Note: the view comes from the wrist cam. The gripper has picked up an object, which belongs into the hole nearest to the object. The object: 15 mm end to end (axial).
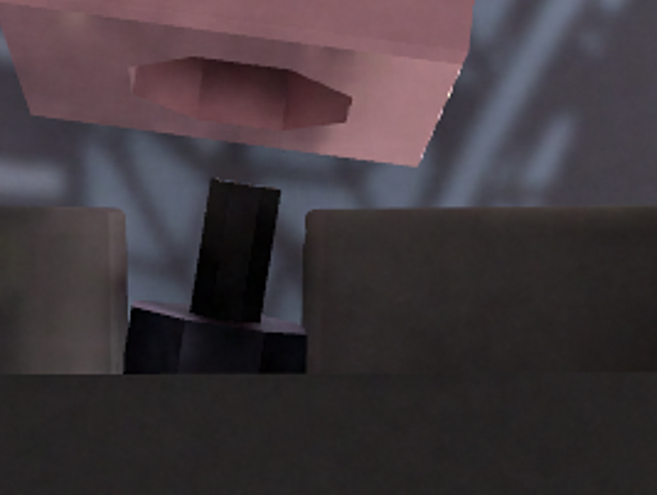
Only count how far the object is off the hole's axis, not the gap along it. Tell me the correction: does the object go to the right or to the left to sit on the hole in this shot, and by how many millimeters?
To the left, 0.9 millimeters

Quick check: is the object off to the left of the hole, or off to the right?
It's off to the right.

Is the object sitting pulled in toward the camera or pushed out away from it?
Pushed out away from the camera, 5.9 mm.

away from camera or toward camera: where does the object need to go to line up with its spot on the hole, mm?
toward camera, 5.9 mm

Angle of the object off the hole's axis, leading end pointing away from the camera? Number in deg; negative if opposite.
-14

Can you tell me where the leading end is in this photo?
(245, 183)

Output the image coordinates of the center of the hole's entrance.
(240, 95)

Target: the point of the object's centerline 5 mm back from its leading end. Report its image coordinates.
(230, 279)

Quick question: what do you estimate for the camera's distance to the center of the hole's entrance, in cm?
9.3 cm

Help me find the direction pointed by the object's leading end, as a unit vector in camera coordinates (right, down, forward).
[0.16, -0.99, -0.01]

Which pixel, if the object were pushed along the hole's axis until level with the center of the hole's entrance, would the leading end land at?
(253, 129)
